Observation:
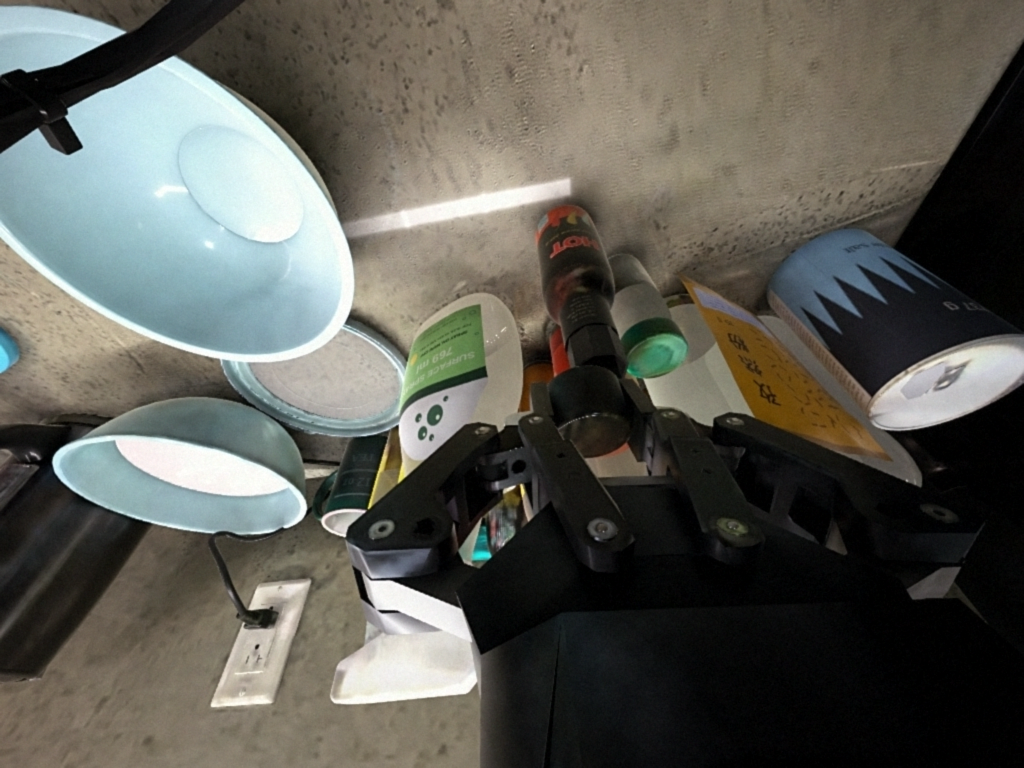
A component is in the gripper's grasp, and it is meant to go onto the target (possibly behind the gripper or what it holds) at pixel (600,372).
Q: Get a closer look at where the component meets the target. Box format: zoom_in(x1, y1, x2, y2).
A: zoom_in(500, 310, 660, 470)
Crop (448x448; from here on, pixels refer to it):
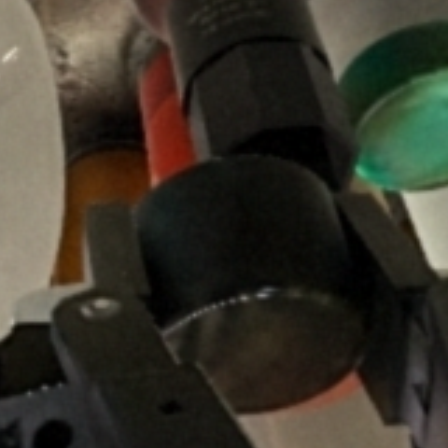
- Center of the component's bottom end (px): (227, 228)
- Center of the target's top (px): (280, 175)
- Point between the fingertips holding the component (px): (222, 247)
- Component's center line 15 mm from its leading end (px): (243, 302)
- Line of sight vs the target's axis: 47.6 degrees
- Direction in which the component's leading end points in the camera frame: [-0.04, -0.74, 0.68]
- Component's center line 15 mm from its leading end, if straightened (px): (243, 301)

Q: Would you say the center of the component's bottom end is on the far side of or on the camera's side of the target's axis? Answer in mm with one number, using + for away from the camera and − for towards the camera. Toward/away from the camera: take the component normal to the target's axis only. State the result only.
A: -12.7

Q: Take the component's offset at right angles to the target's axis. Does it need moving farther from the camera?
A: Yes.

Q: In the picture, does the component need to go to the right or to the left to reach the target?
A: It needs to go to the right.
